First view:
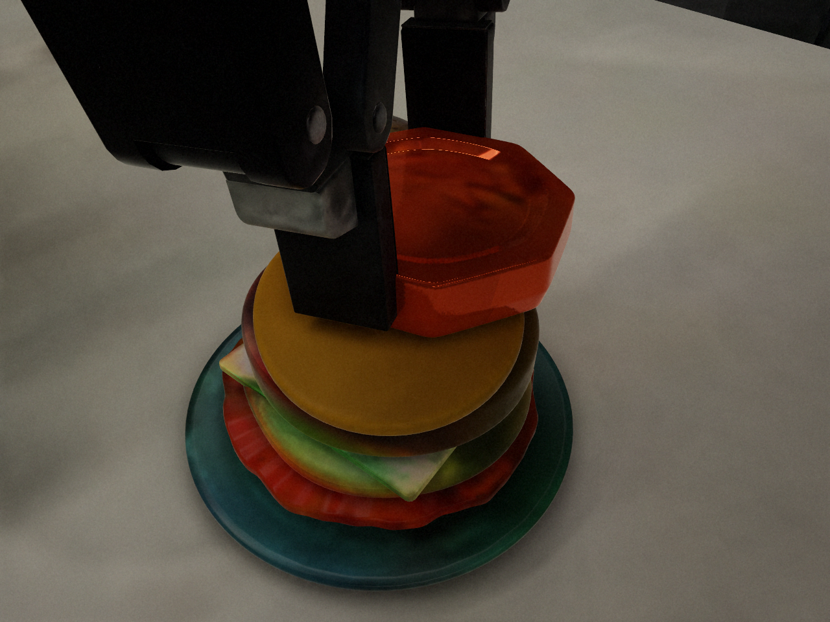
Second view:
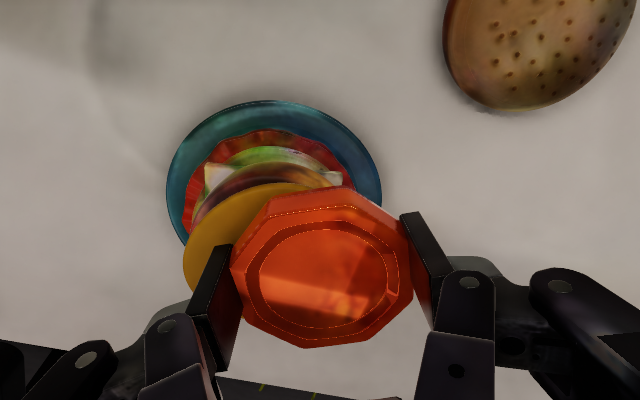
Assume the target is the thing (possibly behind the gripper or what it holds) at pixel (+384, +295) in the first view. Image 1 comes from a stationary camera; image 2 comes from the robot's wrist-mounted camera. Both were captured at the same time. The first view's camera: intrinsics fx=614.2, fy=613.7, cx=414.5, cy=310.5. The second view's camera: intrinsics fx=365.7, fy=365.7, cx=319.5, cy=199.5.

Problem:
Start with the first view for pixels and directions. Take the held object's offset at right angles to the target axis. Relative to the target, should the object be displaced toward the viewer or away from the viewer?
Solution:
Toward the viewer

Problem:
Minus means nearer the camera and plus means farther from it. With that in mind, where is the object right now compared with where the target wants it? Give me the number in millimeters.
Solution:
+18.0 mm

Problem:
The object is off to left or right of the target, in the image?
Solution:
Right

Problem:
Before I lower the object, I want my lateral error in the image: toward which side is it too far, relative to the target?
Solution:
The right.

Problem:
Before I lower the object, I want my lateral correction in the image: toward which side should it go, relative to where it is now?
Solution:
The left.
